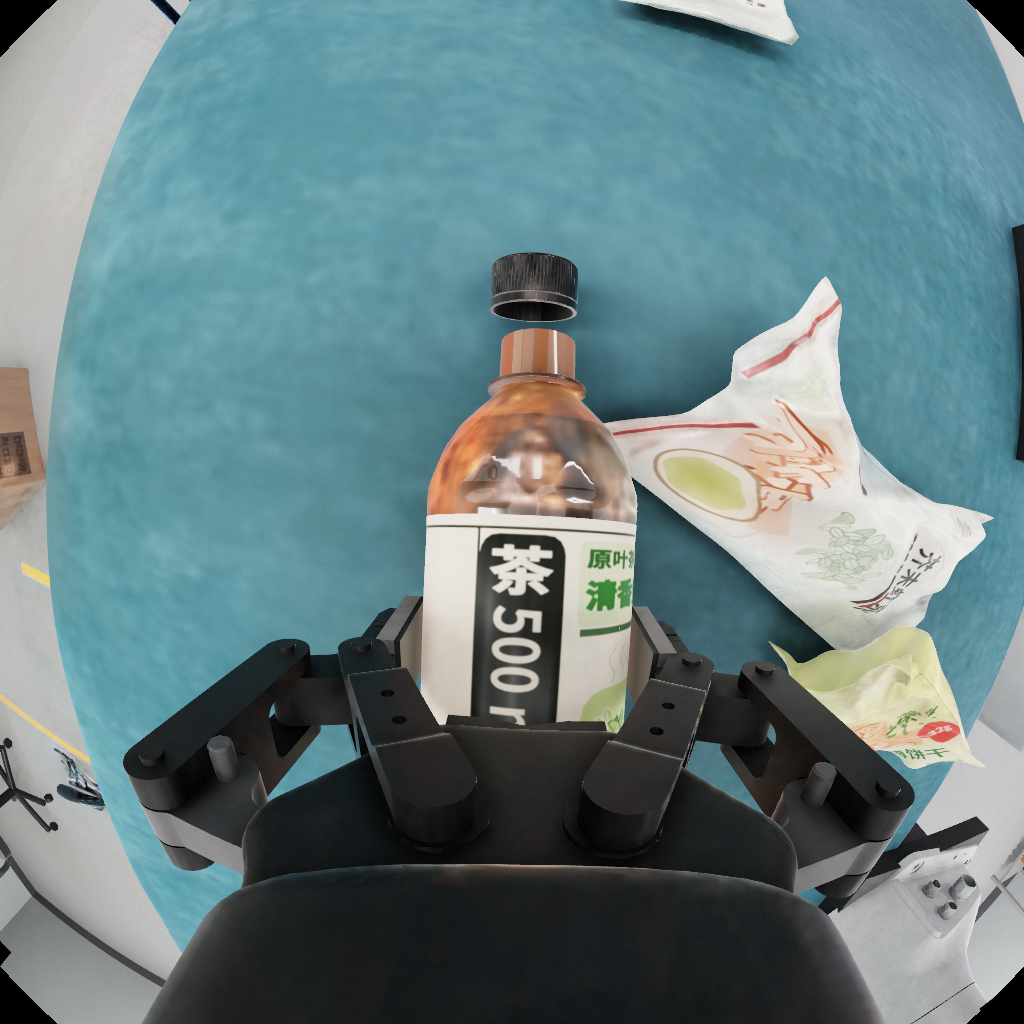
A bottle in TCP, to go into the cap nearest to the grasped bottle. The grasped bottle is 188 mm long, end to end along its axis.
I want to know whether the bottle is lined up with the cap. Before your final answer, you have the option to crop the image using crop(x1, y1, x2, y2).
crop(280, 230, 670, 620)
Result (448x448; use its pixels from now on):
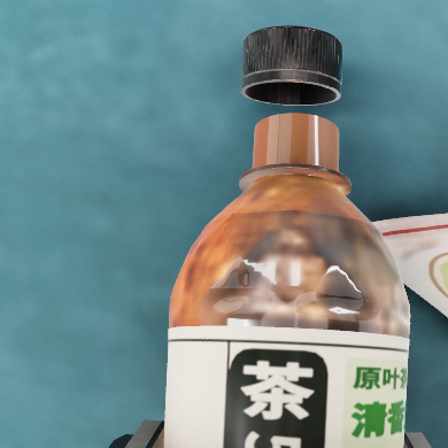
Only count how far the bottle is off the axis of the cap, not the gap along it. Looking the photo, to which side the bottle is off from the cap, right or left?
Right
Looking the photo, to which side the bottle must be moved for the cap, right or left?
Left
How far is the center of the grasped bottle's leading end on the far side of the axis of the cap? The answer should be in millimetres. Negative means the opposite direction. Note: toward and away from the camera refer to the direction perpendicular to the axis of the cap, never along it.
0.5
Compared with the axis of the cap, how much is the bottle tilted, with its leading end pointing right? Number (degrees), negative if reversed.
0
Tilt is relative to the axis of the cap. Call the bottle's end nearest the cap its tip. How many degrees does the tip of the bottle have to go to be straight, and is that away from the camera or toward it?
14°, toward the camera
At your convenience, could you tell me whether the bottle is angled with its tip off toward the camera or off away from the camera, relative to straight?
Away
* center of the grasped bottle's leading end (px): x=296, y=131
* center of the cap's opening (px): x=290, y=94
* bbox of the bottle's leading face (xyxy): [254, 113, 338, 147]
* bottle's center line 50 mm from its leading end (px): x=290, y=298
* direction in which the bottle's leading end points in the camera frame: [0.05, -1.00, 0.07]
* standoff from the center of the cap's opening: 11.4 mm
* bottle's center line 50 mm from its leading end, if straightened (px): x=289, y=298
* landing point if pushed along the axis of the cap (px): x=298, y=94
